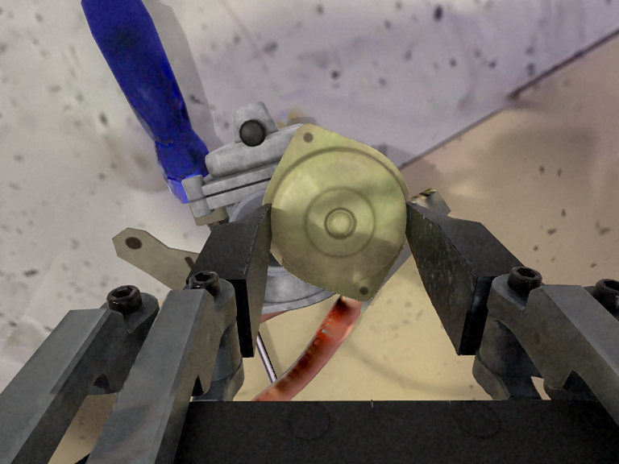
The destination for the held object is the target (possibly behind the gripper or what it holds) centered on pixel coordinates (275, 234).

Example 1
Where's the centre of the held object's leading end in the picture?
[337, 217]
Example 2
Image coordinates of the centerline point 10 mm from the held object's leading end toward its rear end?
[339, 222]
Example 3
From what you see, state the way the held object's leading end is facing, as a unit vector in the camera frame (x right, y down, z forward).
[-0.02, -0.22, 0.98]
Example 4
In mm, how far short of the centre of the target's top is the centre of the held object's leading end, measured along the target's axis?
5.9 mm
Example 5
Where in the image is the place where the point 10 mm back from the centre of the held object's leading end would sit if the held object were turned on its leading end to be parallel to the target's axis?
[340, 225]
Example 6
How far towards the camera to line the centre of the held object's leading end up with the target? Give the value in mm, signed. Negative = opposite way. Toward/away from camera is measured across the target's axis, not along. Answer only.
-7.1
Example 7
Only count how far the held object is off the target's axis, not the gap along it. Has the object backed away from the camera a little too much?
No
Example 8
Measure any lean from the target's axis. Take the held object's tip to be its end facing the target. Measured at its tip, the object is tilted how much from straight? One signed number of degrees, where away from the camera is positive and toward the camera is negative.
+6°
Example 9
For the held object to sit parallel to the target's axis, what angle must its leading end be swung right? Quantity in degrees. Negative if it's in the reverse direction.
0
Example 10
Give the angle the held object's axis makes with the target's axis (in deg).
6
